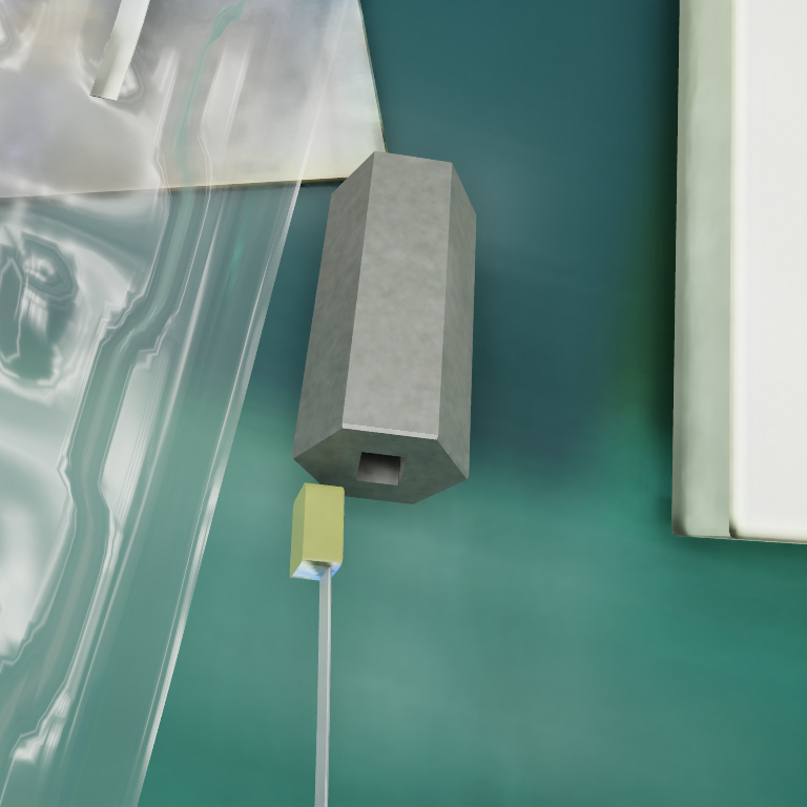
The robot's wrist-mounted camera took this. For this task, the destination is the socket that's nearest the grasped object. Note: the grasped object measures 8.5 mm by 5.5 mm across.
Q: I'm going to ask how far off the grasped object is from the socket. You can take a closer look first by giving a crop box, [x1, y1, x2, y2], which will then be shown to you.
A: [160, 350, 530, 720]
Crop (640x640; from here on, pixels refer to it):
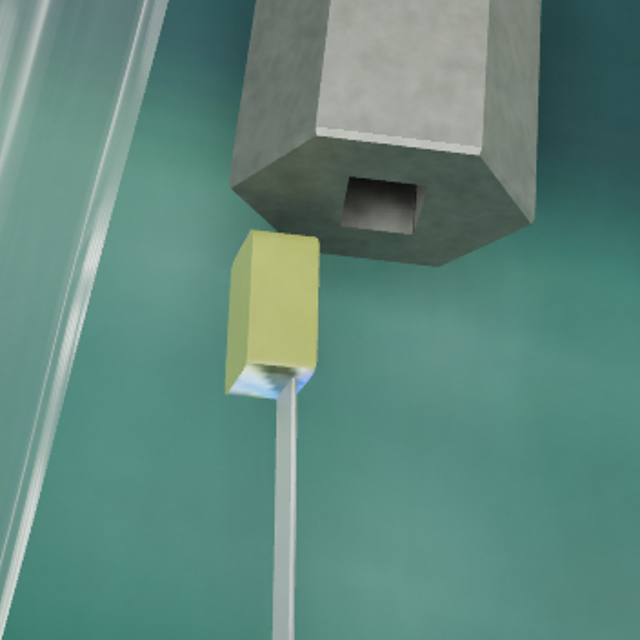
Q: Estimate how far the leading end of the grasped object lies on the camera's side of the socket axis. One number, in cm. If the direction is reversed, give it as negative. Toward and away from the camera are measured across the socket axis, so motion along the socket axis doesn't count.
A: -0.3
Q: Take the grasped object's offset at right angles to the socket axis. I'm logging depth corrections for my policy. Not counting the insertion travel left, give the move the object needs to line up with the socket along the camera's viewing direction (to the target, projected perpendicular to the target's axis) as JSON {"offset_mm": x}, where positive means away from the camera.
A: {"offset_mm": -3}
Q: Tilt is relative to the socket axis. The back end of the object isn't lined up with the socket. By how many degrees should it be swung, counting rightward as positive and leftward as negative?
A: -4.7°
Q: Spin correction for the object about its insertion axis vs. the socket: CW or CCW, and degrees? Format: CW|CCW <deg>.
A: CCW 10.6
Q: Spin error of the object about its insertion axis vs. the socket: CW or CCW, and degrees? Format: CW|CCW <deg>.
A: CW 10.6
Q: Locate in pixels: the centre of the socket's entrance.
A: (382, 206)
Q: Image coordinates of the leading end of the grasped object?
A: (274, 249)
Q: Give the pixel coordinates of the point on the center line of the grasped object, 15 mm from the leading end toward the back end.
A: (268, 429)
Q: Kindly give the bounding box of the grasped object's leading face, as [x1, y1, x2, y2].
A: [231, 225, 320, 271]
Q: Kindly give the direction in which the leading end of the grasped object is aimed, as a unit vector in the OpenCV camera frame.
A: [-0.01, -0.87, 0.49]
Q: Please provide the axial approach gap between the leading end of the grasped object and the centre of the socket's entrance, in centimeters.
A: 0.3
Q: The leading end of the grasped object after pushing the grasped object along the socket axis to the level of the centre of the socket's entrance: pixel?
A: (279, 213)
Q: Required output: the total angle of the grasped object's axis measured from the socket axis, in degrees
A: 4.8
